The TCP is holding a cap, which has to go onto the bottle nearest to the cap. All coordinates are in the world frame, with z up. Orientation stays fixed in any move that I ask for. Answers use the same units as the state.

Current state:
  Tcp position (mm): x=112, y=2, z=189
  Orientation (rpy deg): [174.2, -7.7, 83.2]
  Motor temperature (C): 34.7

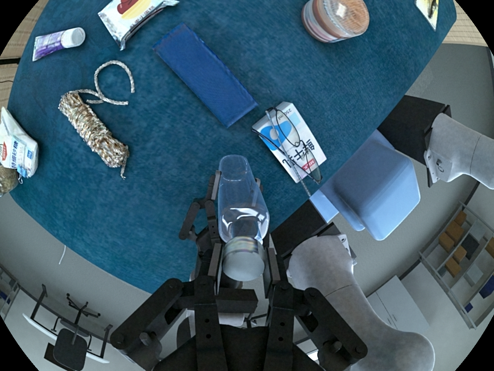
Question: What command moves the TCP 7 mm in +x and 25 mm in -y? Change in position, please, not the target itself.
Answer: x=7, y=-25, z=0
